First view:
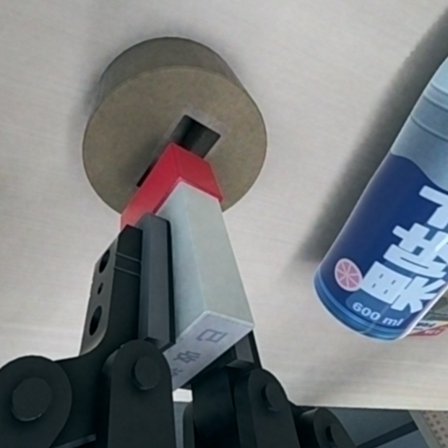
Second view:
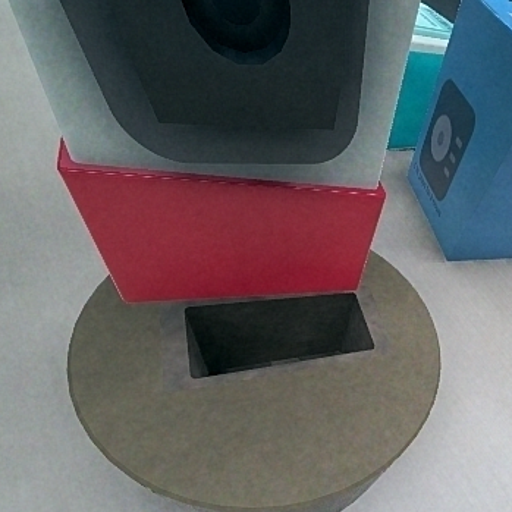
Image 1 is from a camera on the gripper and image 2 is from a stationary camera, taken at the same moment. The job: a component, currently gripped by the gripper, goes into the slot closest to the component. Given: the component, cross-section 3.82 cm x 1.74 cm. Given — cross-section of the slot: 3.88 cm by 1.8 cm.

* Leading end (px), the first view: [163, 191]
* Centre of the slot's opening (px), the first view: [176, 161]
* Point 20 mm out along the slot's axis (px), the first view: [182, 190]
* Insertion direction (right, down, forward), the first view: [-0.10, -0.64, 0.76]
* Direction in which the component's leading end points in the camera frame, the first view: [-0.11, -0.61, 0.79]
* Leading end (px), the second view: [250, 261]
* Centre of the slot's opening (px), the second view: [285, 329]
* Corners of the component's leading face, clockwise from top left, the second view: [123, 227], [336, 232], [358, 291], [122, 304]
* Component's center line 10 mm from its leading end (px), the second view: [248, 217]
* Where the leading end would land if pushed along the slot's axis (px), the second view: [256, 316]
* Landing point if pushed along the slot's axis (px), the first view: [160, 166]
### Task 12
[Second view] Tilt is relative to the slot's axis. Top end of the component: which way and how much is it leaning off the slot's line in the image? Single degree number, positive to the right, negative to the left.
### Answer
2°
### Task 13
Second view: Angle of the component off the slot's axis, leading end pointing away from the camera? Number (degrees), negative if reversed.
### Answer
-1
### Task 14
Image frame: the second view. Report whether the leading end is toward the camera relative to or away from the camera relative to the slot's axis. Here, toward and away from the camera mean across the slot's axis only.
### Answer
Away
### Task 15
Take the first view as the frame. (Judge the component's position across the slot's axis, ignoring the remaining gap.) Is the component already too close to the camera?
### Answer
No
